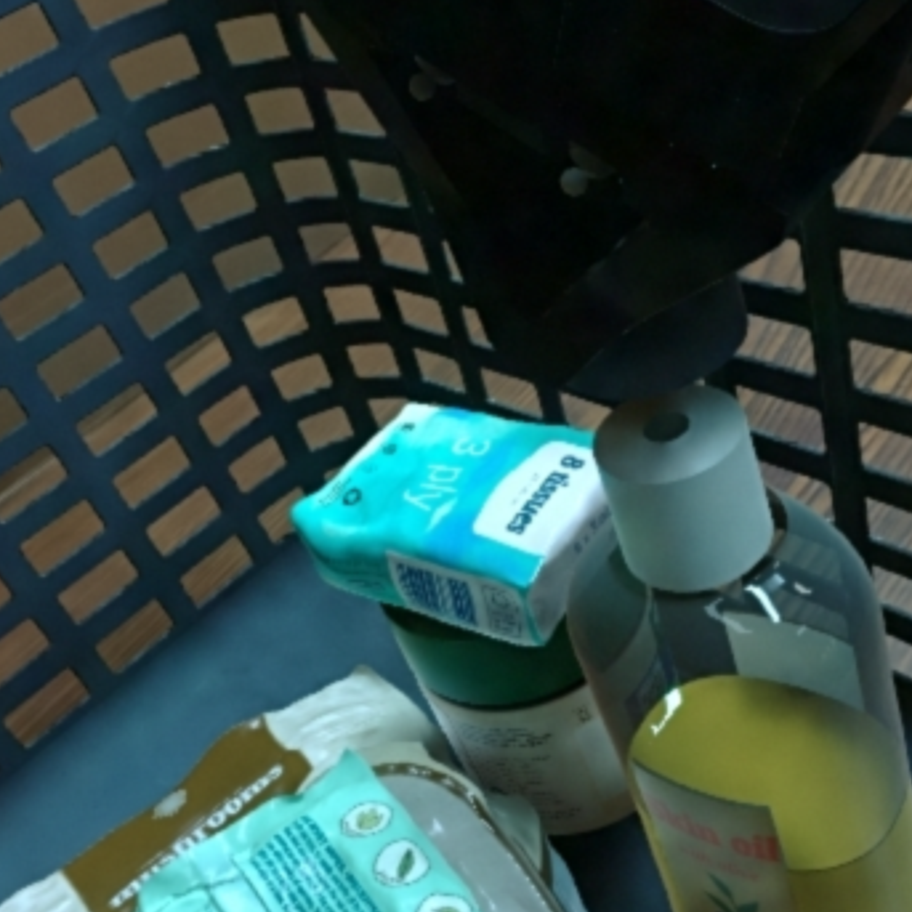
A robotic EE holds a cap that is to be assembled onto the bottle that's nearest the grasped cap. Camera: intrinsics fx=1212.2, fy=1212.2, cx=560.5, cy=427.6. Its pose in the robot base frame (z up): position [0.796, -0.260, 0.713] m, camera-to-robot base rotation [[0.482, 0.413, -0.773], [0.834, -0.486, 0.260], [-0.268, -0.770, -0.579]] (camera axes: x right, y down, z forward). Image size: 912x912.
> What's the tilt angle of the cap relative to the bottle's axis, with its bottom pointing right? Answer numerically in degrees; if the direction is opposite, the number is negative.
0

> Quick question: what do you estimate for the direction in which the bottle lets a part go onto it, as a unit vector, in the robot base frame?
[0.00, 0.00, -1.00]

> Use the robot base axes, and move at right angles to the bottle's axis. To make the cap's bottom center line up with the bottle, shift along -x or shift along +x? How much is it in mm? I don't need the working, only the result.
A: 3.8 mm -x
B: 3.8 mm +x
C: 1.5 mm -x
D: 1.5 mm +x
B

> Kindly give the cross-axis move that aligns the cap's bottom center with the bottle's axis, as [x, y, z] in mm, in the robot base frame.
[3.8, -3.3, 0.0]

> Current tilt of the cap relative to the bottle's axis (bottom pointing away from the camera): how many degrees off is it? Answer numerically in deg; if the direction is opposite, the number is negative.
-1

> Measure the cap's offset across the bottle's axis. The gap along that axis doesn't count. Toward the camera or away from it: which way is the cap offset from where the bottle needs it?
Away

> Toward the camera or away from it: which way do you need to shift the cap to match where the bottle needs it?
Toward
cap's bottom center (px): [650, 339]
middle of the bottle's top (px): [666, 427]
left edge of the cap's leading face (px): [556, 366]
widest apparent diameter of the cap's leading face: 198 px
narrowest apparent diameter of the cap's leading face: 105 px
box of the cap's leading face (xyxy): [555, 284, 747, 399]

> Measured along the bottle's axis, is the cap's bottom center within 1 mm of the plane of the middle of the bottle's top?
no
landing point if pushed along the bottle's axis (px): [669, 408]
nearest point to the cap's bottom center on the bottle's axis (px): [646, 357]
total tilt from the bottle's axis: 1°
